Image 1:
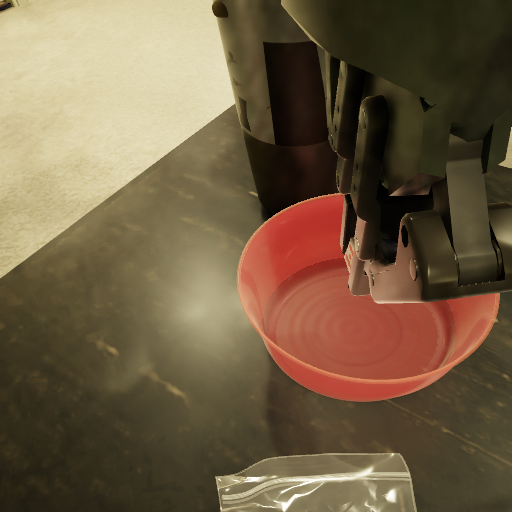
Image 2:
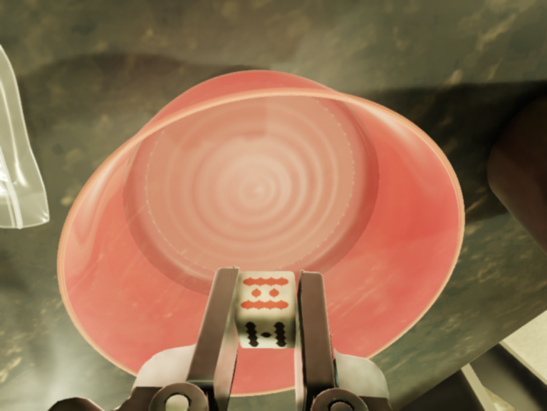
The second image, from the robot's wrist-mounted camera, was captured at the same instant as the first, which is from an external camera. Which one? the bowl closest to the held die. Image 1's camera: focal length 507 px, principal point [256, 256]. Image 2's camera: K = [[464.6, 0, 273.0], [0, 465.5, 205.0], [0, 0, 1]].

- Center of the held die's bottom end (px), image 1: [364, 268]
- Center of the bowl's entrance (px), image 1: [362, 270]
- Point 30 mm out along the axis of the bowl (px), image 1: [367, 222]
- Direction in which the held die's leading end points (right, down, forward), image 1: [-0.08, 0.56, 0.82]
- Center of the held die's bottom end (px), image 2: [268, 286]
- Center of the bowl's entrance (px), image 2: [272, 279]
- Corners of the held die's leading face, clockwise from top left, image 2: [238, 269], [294, 269], [296, 302], [244, 302]
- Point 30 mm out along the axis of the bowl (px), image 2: [292, 364]
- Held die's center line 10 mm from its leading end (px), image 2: [266, 316]
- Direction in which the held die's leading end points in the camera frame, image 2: [0.04, -0.69, 0.72]
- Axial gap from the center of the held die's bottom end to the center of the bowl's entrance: 3.0 mm
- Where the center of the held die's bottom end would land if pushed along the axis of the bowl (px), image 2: [266, 279]
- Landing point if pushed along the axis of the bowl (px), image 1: [363, 273]

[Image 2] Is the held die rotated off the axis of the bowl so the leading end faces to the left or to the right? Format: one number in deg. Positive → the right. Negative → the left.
13

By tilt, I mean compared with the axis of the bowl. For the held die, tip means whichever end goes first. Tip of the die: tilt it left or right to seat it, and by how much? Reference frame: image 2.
Left by 13°

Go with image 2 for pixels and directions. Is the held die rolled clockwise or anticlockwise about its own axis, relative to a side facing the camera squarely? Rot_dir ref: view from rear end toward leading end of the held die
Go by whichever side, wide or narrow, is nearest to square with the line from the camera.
Anticlockwise

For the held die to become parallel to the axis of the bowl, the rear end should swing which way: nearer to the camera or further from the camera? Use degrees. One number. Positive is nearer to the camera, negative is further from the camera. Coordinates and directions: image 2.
6

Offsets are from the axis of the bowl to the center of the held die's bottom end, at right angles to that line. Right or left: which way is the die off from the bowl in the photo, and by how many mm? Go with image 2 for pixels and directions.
Left, 1.7 mm

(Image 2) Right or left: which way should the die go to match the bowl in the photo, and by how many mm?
Right, 1.7 mm

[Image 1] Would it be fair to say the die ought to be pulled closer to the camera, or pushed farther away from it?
pushed

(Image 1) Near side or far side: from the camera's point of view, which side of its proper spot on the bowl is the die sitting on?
Near side
